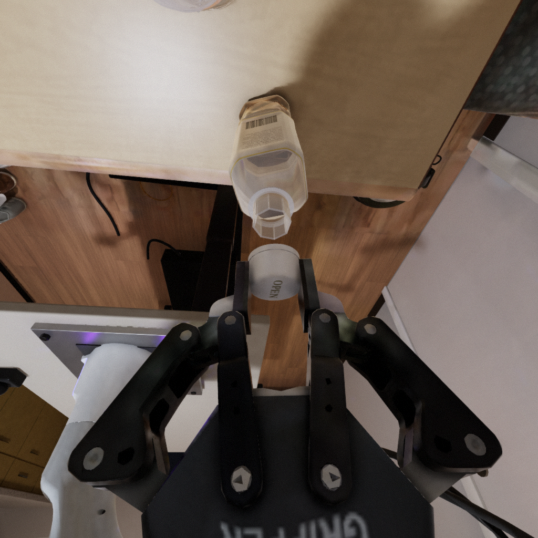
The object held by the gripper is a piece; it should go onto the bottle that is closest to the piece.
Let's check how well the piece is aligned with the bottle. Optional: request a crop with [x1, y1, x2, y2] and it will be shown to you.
[200, 200, 320, 320]
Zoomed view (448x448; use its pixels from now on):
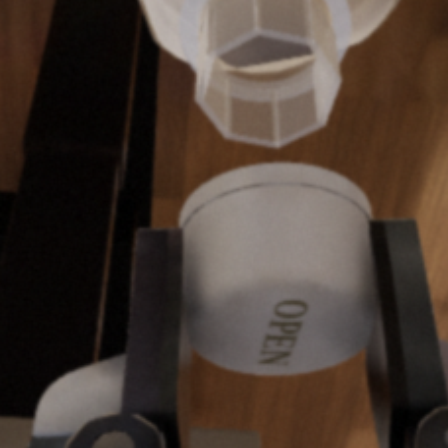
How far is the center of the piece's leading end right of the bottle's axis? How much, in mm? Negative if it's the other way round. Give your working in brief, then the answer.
Leading end at (275, 221), bottle at (267, 91)
Gap along the axis ≈ 26.4 mm
Pushed straight on, it lands at (270, 123)
Its miss has a component of 1.9 px right
Scale that way ≈ 5.59 px/mm
Offset = 1.9 / 5.59 = 0.3 mm
Final answer: 0.3
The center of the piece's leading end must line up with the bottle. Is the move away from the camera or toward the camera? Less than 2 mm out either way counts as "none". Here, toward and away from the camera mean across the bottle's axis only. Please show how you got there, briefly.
Leading end at (275, 221), bottle at (267, 91)
Gap along the axis ≈ 26.4 mm
Pushed straight on, it lands at (270, 123)
Its miss has a component of 32.0 px away from the camera
Scale that way ≈ 4.57 px/mm
Offset = 32.0 / 4.57 = 7.0 mm
Final answer: Toward
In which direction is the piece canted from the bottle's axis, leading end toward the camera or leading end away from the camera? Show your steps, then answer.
Leading end at (275, 221)
20 mm back along its center line: (281, 328)
If it were straight, that would be at (279, 313)
The difference has a component of 17.3 px away from the camera
At about 4.44 px/mm, that's 17.3 / 4.44 = 3.9 mm
Its back end leans asin(3.9 / 20) = 11° that way, so its leading end points toward the camera
Final answer: Toward
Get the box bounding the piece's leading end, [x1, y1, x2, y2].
[179, 160, 370, 273]
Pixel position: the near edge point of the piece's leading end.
(272, 160)
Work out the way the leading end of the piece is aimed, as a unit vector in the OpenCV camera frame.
[-0.03, -0.83, 0.56]
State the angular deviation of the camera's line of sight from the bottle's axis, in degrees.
35°
